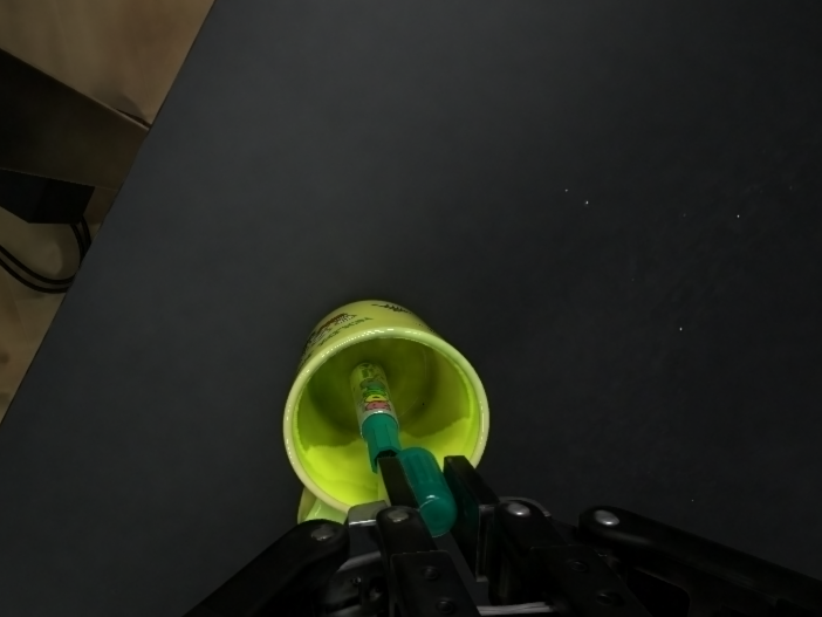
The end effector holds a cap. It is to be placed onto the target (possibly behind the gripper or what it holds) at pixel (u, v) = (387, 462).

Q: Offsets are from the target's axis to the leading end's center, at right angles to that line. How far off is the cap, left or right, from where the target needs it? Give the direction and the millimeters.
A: 8 mm right
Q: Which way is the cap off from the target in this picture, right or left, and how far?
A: Right, 8 mm
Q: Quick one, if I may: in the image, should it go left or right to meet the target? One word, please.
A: left
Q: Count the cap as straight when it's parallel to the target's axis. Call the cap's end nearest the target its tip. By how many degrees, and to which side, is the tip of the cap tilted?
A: 2° to the left
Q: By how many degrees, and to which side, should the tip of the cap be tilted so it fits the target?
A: 2° to the right
